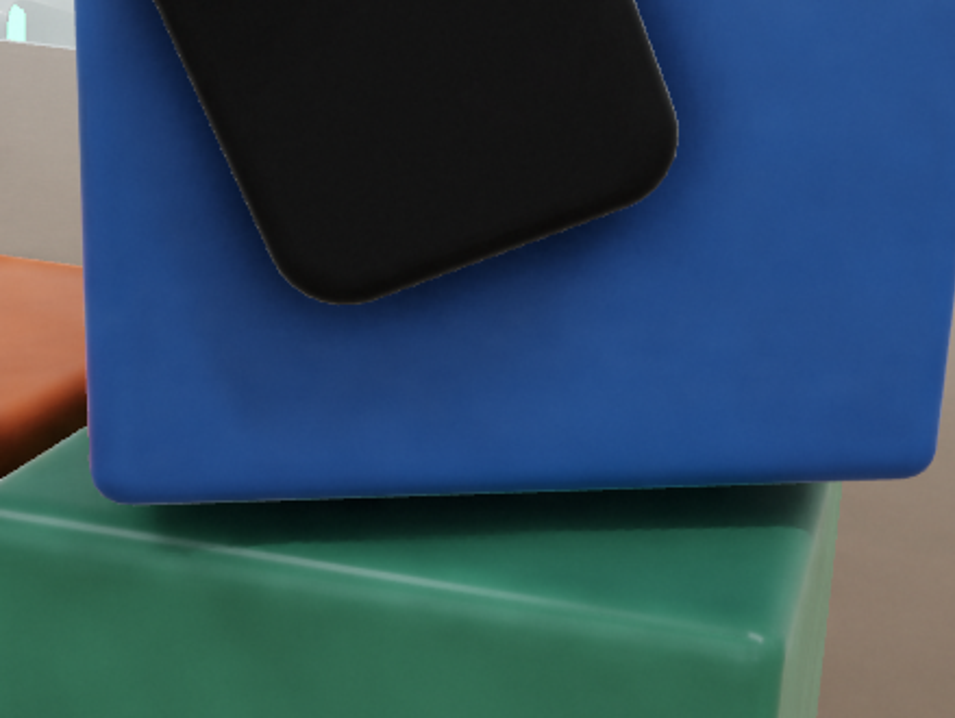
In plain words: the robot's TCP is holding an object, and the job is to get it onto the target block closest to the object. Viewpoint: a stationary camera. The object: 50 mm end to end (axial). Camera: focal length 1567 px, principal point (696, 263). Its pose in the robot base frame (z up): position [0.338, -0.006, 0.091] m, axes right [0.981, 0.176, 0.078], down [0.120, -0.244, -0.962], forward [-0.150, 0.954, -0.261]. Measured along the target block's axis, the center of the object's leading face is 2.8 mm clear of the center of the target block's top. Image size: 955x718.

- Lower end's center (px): (492, 361)
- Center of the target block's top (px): (479, 416)
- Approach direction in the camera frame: [-0.08, 0.96, 0.26]
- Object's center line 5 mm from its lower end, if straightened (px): (495, 295)
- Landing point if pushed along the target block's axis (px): (490, 397)
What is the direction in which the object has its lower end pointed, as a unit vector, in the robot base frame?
[0.01, 0.00, -1.00]
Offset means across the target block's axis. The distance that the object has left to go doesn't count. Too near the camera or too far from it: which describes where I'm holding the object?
Too far from it.
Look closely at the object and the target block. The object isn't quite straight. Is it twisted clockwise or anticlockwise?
anticlockwise
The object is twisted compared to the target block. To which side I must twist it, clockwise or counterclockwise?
Clockwise
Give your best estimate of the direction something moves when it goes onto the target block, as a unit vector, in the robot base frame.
[0.00, 0.00, -1.00]
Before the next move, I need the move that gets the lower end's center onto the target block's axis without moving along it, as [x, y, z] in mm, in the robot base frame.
[0.4, -4.0, 0.0]
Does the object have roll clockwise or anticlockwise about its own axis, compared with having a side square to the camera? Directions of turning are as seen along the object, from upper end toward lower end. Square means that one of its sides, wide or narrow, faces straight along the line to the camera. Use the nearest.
Anticlockwise
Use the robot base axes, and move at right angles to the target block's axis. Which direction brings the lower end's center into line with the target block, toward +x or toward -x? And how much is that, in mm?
+x, 0.4 mm
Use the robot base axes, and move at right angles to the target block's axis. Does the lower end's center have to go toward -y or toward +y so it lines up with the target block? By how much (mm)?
-y, 4.0 mm
